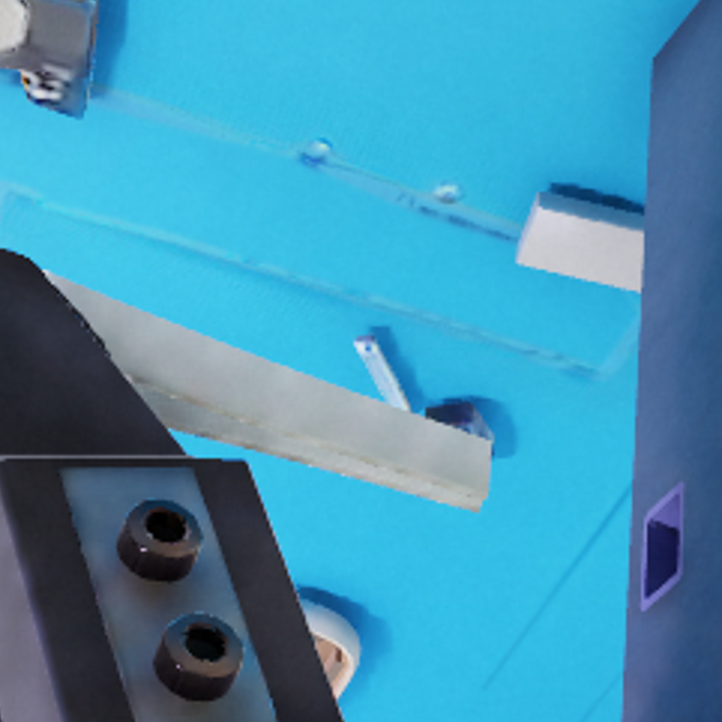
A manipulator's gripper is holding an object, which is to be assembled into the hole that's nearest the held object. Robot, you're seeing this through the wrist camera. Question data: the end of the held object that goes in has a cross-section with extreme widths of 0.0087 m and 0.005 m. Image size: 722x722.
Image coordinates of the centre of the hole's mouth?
x=662, y=545
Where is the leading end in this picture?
x=484, y=476
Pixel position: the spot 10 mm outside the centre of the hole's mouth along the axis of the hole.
x=569, y=508
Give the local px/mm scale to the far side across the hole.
4.5
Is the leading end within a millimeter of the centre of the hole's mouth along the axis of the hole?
no
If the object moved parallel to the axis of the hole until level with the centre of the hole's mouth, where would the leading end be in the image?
x=662, y=547
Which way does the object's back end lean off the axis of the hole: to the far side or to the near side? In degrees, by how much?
far side, 7 degrees
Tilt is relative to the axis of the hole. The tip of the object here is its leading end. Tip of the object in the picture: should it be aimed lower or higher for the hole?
lower
